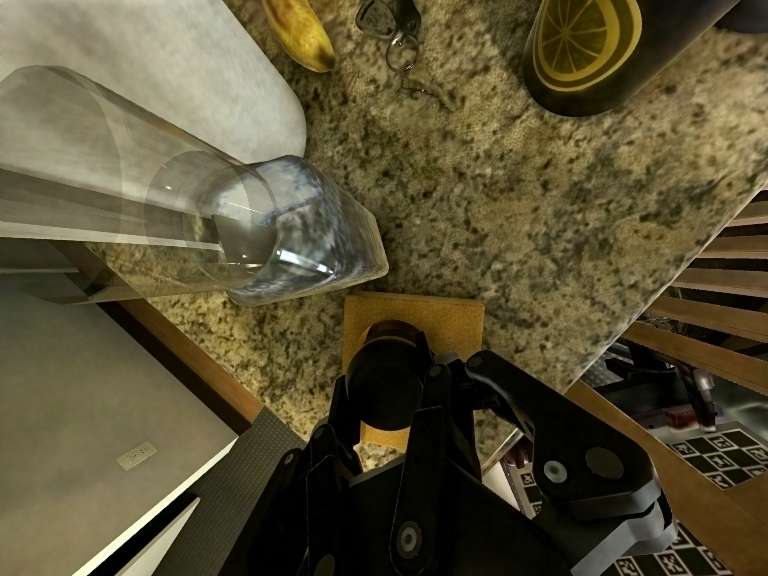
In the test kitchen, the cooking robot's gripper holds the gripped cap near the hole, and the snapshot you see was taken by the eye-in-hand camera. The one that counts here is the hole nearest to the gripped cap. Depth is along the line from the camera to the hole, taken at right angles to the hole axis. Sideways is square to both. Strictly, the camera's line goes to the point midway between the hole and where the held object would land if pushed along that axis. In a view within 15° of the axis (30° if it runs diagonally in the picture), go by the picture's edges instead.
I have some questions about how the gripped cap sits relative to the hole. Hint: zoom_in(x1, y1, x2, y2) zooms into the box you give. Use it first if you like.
zoom_in(310, 280, 450, 420)
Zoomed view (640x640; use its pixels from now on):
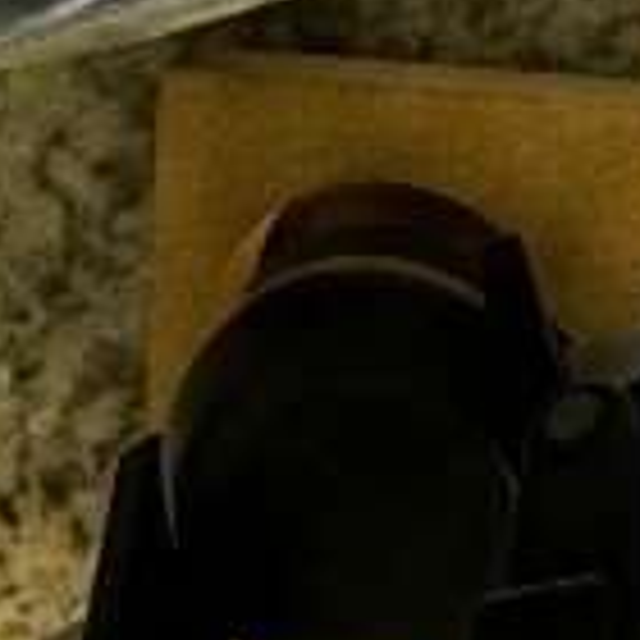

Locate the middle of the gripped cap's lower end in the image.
(373, 369)

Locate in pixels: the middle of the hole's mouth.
(379, 358)

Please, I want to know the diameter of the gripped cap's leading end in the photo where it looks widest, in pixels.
308 px

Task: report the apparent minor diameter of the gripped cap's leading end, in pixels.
285 px

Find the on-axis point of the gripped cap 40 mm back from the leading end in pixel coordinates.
(356, 521)

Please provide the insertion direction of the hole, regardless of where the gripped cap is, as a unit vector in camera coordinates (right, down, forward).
[0.22, -0.07, 0.97]

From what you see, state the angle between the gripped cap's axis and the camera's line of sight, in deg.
26 deg

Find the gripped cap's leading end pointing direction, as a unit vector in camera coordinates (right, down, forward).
[0.08, -0.16, 0.98]

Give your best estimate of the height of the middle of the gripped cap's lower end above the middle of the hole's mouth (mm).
4.1 mm

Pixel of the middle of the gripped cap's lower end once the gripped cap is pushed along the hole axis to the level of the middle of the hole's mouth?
(378, 359)

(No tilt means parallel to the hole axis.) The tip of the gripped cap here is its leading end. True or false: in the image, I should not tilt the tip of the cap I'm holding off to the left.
True

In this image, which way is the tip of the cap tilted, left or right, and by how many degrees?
Left, 9 degrees
